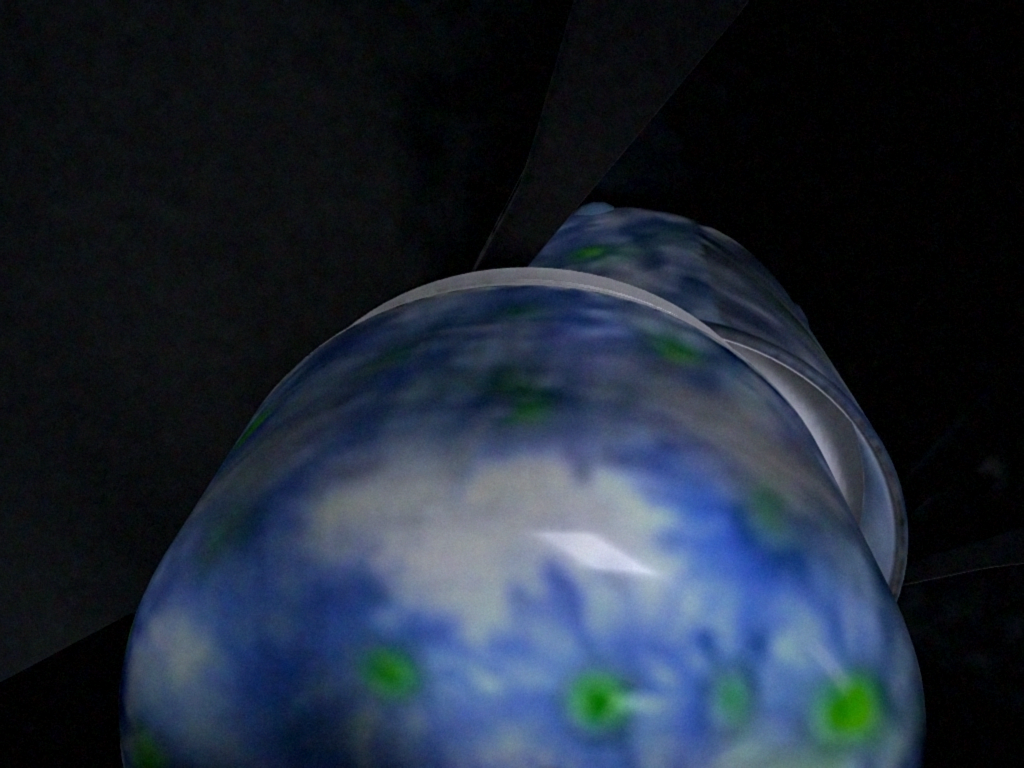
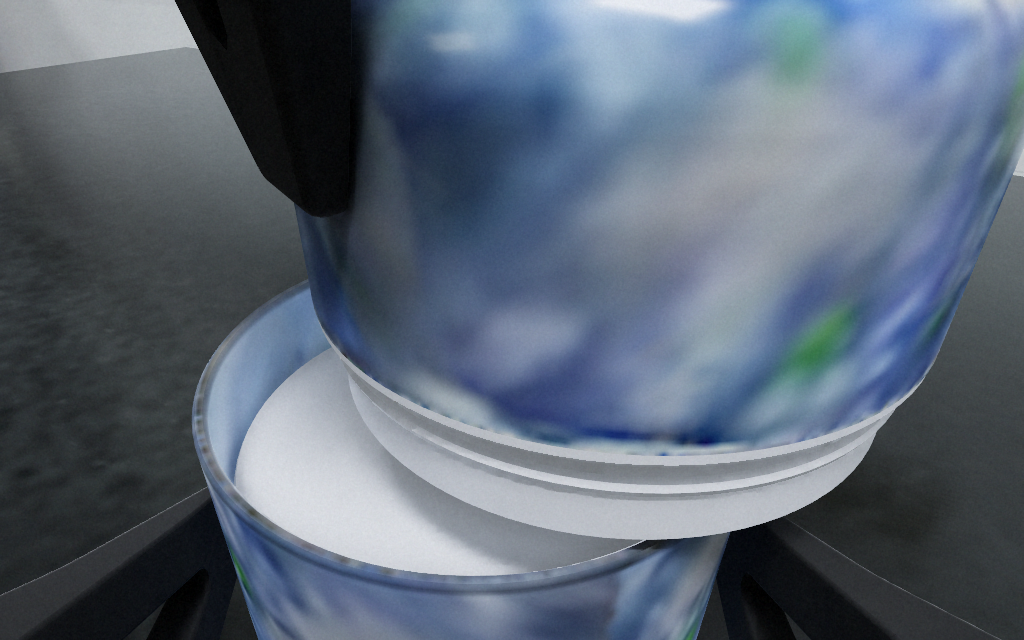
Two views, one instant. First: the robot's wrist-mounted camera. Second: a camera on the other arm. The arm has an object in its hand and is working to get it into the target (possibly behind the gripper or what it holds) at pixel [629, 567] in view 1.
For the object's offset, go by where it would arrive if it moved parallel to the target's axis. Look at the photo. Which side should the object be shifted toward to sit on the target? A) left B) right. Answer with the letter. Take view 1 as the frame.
B
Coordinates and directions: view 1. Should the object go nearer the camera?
No
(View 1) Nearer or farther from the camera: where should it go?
farther
